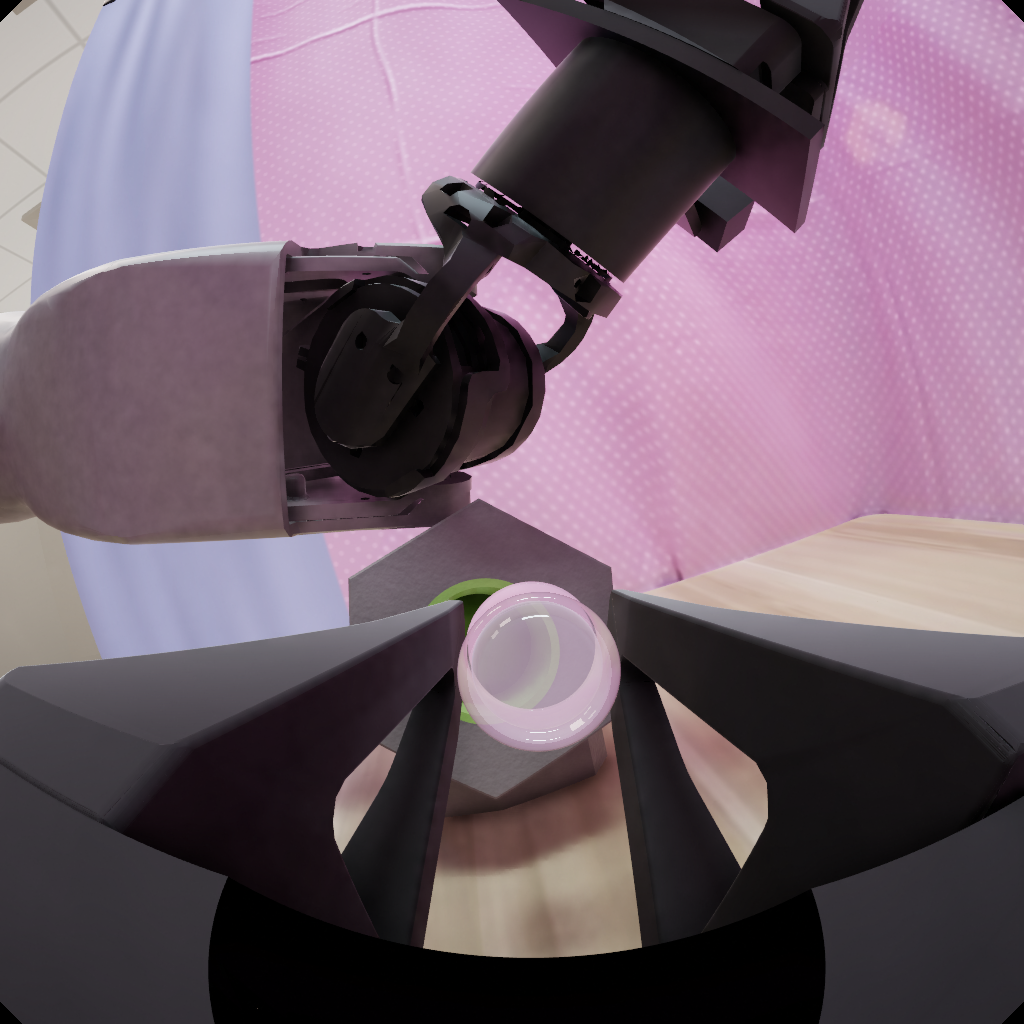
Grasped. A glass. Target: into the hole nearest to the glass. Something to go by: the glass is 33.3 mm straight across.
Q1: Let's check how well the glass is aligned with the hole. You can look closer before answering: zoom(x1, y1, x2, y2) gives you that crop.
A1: zoom(380, 440, 690, 750)
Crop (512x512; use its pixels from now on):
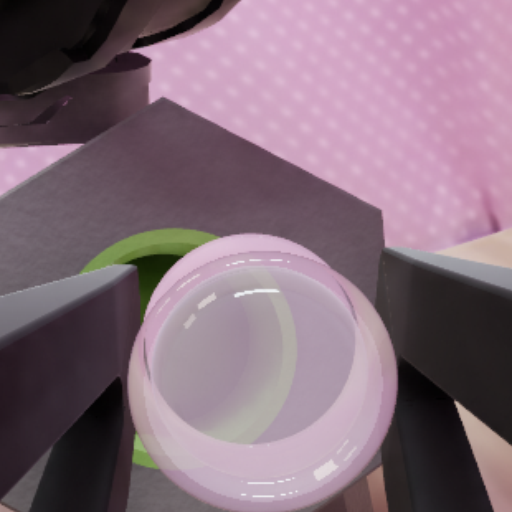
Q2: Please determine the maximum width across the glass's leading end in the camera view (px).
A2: 217 px
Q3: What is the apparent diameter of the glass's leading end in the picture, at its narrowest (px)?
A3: 212 px
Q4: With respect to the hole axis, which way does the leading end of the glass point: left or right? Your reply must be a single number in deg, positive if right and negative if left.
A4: 8
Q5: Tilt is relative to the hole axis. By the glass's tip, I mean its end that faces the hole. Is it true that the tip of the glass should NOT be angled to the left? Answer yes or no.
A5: no
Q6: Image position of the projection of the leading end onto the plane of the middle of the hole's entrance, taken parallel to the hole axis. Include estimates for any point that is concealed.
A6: [246, 340]
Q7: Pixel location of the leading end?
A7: [250, 341]
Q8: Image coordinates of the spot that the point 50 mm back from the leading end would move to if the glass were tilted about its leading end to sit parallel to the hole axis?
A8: [337, 368]
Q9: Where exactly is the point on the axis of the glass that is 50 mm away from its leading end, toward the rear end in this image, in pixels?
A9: [259, 382]
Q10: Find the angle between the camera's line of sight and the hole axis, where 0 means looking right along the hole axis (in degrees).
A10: 5°
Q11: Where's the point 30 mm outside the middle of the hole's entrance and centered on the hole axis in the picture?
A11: [193, 366]
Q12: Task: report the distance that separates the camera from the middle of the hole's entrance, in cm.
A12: 12.7 cm
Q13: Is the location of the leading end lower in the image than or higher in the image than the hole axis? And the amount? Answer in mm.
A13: Higher, 1.5 mm
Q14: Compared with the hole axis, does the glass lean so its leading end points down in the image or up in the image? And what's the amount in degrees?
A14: Up, 1°
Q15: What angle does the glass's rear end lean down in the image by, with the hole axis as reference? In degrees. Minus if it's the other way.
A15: 1
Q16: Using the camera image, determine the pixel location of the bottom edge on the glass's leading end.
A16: [250, 447]
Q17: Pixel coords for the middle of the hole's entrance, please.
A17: [175, 350]
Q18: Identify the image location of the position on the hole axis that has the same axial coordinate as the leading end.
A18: [177, 351]
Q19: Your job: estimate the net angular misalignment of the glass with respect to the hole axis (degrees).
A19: 8°
